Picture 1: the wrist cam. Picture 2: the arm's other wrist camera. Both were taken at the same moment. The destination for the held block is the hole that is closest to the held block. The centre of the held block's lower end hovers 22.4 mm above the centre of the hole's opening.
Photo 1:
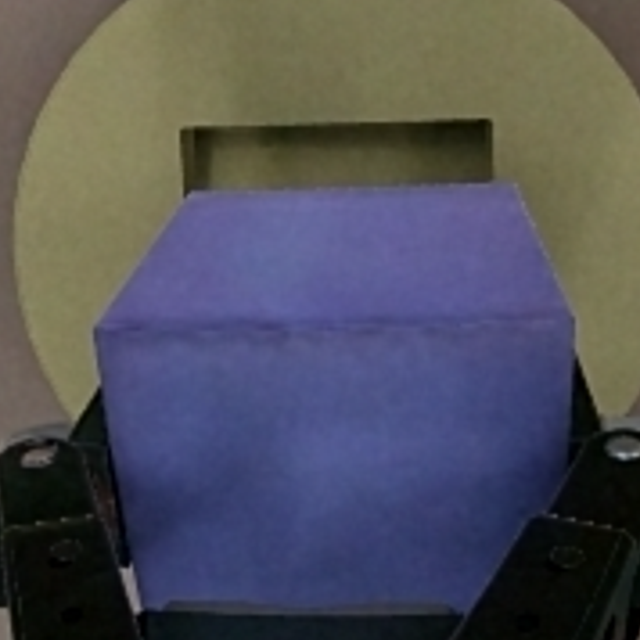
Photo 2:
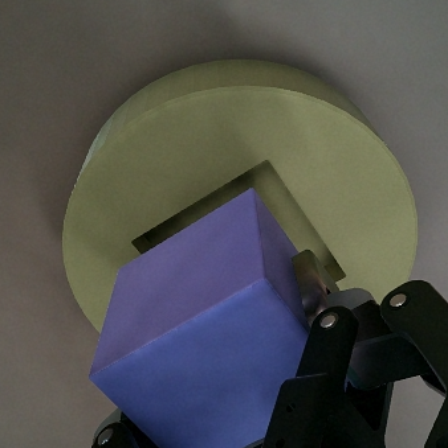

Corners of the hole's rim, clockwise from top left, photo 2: (130, 241), (267, 158), (347, 276), (219, 343)
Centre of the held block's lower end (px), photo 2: (229, 287)
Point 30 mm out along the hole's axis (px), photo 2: (246, 303)
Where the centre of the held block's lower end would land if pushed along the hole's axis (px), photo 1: (359, 299)
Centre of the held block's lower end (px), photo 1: (356, 338)
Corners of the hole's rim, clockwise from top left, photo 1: (179, 127), (493, 118), (491, 411), (201, 414)
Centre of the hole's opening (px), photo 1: (340, 276)

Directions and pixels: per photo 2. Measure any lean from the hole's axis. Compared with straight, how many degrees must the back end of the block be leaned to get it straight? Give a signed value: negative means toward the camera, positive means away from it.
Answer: +3°

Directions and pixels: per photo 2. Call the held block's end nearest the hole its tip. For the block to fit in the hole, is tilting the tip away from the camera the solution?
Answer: No
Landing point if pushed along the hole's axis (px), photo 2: (226, 255)

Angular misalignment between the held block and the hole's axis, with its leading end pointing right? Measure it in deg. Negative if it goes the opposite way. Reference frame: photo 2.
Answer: 1

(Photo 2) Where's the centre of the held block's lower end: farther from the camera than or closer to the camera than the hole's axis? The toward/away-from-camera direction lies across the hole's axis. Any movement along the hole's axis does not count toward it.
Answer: Closer

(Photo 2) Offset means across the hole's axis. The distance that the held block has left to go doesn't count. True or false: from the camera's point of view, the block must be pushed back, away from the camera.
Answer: True
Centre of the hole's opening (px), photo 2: (241, 259)
